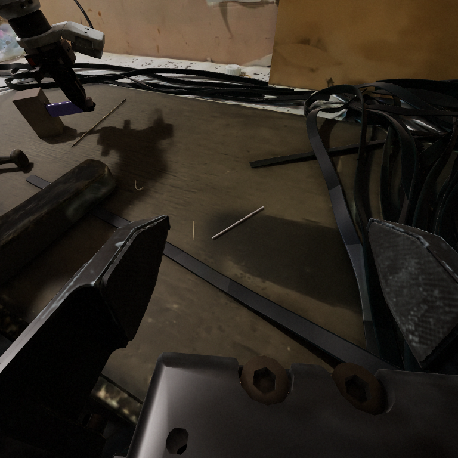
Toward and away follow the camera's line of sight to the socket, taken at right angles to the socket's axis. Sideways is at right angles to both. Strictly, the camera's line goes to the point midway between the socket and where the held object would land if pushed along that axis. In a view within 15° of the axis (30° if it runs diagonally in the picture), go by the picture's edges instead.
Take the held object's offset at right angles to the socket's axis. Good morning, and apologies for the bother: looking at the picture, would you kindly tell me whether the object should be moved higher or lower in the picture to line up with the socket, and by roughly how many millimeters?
Higher, by 3.3 mm

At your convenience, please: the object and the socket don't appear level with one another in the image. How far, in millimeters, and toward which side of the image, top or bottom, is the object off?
Toward the bottom, 3.3 mm
